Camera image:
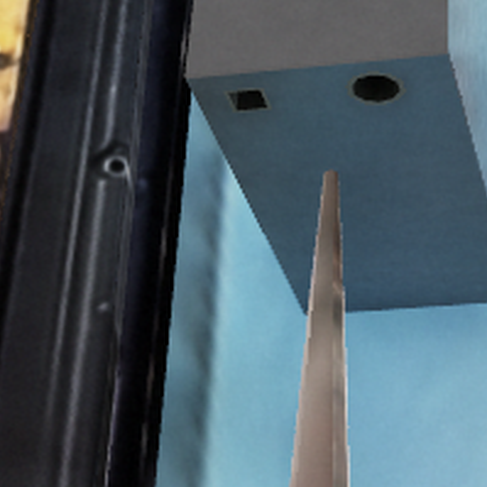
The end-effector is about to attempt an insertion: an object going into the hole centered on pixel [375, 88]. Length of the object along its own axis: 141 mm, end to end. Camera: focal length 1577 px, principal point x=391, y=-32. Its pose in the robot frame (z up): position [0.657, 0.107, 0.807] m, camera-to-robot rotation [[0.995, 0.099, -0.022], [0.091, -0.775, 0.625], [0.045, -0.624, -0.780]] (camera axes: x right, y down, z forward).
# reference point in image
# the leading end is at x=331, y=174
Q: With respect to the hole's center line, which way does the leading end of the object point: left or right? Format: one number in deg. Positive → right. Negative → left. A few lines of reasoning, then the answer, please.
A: Leading end at x=331, y=174
30 mm back along its center line: x=324, y=348
If it were straight, that would be at x=321, y=374
The difference has a component of 2.6 px right
At about 7.82 px/mm, that's 2.6 / 7.82 = 0.3 mm
Its tail end leans asin(0.3 / 30) = 1° that way, so its leading end points left
Answer: -1
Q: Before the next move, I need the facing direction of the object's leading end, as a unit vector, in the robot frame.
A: [-0.08, 0.97, -0.21]
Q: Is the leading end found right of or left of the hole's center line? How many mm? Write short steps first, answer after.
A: Leading end at x=331, y=174, hole at x=375, y=88
Gap along the axis ≈ 12.5 mm
Pushed straight in, it lands at x=334, y=100
Its miss has a component of 40.3 px left
Scale that way ≈ 6.88 px/mm
Offset = 40.3 / 6.88 = 5.9 mm
Answer: Left, 5.9 mm
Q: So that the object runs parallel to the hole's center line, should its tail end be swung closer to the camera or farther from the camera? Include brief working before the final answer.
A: Leading end at x=331, y=174
30 mm back along its center line: x=324, y=348
If it were straight, that would be at x=321, y=374
The difference has a component of 21.0 px closer to the camera
At about 3.35 px/mm, that's 21.0 / 3.35 = 6.3 mm
Its tail end leans asin(6.3 / 30) = 12° that way, so its leading end points farther from the camera
Answer: Farther
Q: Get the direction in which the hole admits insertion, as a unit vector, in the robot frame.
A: [-0.07, 1.00, 0.00]
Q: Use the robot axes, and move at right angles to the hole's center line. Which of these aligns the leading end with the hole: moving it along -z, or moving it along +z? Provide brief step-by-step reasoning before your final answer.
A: Move right ≈ 5.9 mm, along [1.00, 0.07, 0.01]
Move farther from the camera ≈ -3.5 mm, along [0.01, 0.00, -1.00]
z: 5.9 × 0.01 + -3.5 × -1.0 = 3.6 mm
Answer: +z
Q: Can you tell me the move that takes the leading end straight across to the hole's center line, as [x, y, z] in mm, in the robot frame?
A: [5.8, 0.4, 3.6]
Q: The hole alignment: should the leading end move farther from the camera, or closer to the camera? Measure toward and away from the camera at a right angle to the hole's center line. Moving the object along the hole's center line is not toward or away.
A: Closer
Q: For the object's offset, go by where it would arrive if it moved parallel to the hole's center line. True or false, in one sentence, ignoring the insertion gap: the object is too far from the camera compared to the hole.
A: True, it is too far from the camera.
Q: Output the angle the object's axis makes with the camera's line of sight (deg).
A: 47°
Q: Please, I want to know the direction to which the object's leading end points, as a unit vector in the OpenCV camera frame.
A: [0.00, -0.63, 0.77]
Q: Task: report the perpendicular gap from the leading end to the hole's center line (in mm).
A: 6.8 mm
